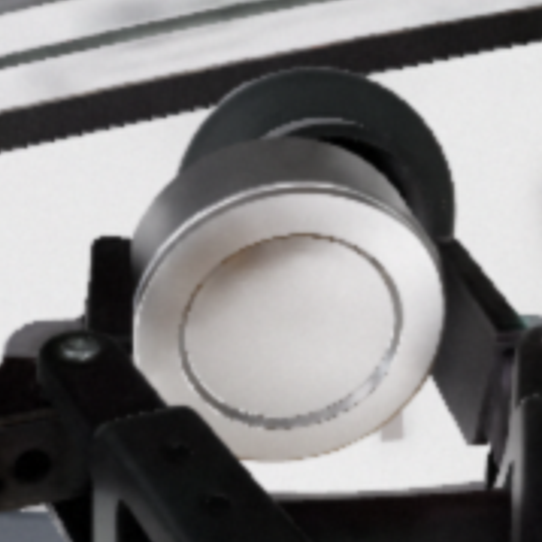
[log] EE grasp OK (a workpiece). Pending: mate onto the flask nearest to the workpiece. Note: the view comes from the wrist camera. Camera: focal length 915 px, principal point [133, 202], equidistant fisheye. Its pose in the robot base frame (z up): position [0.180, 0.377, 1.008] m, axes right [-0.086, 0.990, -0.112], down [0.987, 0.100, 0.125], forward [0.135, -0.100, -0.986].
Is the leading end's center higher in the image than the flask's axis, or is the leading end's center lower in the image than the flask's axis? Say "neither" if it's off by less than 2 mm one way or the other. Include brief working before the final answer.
Leading end at [273, 276], flask at [333, 242]
Gap along the axis ≈ 13.4 mm
Pushed straight on, it lands at [271, 263]
Its miss has a component of 21.5 px toward the bottom of the picture
Scale that way ≈ 4.85 px/mm
Offset = 21.5 / 4.85 = 4.4 mm
So: Lower
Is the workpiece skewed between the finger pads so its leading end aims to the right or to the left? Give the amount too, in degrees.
0°
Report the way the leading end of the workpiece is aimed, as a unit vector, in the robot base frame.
[-0.27, -0.14, -0.95]
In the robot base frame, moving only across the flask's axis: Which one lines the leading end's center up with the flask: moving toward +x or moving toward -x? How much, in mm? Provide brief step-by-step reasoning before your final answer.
Move to the right ≈ 12.5 mm, along [-0.09, 1.00, 0.00]
Move toward the bottom of the picture ≈ -4.4 mm, along [1.00, 0.09, 0.00]
x: 12.5 × -0.09 + -4.4 × 1.0 = -5.5 mm
So: 5.5 mm -x
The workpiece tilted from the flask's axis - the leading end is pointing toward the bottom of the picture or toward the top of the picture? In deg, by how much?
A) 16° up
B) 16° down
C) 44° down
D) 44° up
A
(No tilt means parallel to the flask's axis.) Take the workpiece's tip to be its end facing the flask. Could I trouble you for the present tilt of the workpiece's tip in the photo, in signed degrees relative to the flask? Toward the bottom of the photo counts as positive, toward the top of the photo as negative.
-16°
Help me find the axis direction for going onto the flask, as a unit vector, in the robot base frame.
[0.00, 0.00, -1.00]
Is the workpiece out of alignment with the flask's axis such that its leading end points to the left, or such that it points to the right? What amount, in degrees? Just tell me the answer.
7° left
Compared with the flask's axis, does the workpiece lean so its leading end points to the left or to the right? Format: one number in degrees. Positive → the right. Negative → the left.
-7
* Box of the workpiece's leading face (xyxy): [125, 136, 416, 397]
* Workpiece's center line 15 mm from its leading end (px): [286, 317]
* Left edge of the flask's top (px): [212, 240]
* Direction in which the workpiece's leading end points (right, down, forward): [-0.01, -0.40, 0.92]
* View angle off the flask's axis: 11°
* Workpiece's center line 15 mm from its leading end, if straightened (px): [277, 294]
